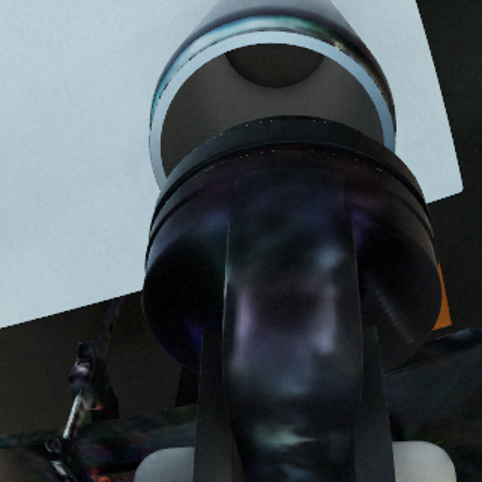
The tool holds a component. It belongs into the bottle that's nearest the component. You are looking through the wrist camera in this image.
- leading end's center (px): [290, 218]
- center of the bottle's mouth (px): [272, 154]
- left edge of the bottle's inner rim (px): [160, 156]
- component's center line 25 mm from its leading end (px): [291, 283]
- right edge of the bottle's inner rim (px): [384, 153]
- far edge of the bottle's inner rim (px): [274, 249]
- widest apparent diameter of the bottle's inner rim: 224 px
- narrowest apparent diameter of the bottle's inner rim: 205 px
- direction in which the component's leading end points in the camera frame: [0.03, -0.63, 0.78]
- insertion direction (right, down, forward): [0.03, -0.46, 0.89]
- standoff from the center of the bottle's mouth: 17 mm
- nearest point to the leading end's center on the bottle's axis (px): [271, 178]
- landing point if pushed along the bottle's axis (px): [289, 190]
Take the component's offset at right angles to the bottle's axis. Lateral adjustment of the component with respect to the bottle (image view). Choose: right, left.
Left
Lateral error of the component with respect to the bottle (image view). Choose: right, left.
Right
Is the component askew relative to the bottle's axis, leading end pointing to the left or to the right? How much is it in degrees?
0 degrees
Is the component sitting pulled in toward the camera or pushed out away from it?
Pushed out away from the camera, 13 mm.
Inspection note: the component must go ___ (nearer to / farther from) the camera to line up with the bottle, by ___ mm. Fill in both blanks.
Nearer to, 13 mm
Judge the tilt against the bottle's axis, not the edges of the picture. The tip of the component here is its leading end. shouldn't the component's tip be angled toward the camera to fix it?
no
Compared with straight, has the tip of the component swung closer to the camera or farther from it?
closer
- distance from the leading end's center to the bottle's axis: 14 mm
